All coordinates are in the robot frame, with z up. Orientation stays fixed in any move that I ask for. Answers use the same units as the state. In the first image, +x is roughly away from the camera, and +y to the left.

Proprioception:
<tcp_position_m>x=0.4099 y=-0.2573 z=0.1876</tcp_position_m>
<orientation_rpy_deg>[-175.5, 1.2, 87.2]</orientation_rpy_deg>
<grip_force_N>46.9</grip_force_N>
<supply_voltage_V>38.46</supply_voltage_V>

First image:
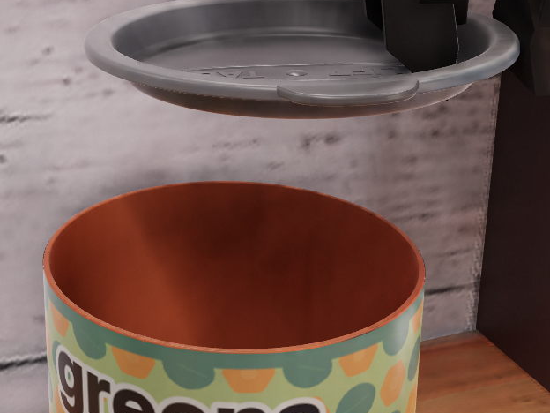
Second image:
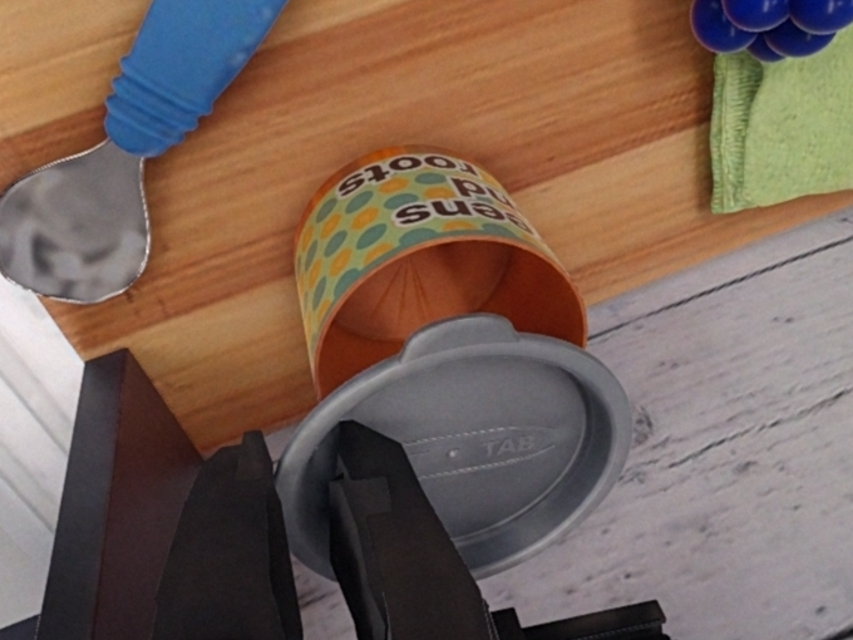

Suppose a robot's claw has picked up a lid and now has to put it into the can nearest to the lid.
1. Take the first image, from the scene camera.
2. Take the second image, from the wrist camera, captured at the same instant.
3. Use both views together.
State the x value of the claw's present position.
0.4099
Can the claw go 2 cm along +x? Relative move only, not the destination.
x=0.0200 y=0.0000 z=0.0000
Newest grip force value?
46.9 N
